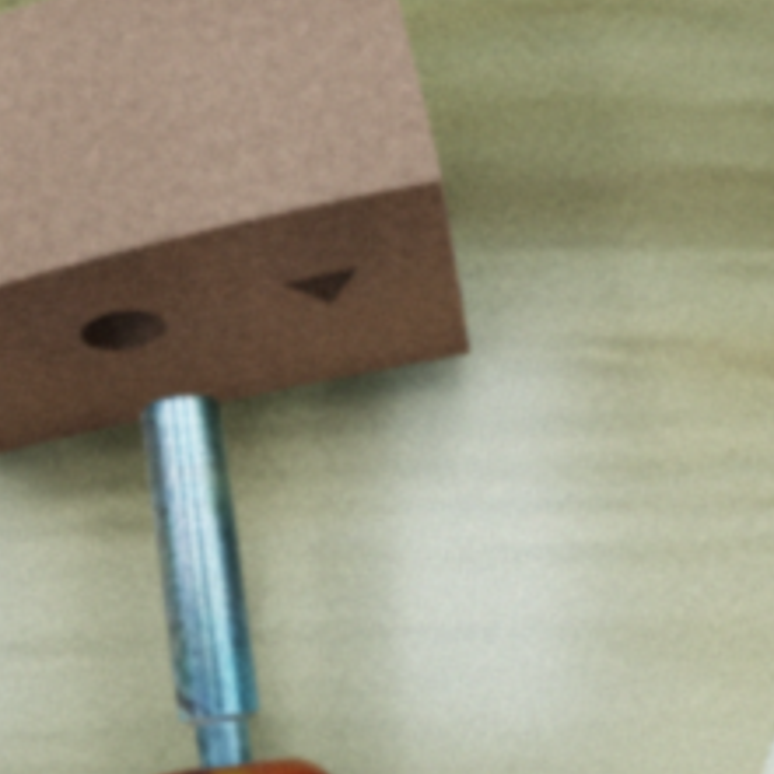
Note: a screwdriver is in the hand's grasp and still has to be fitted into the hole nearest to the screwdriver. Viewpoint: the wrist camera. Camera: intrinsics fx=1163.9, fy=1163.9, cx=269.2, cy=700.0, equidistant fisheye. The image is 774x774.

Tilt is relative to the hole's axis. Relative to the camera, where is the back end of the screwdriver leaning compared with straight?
Away from the camera
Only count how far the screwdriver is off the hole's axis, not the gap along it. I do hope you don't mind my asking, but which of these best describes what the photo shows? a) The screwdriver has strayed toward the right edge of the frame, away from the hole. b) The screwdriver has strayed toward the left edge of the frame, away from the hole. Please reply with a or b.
a
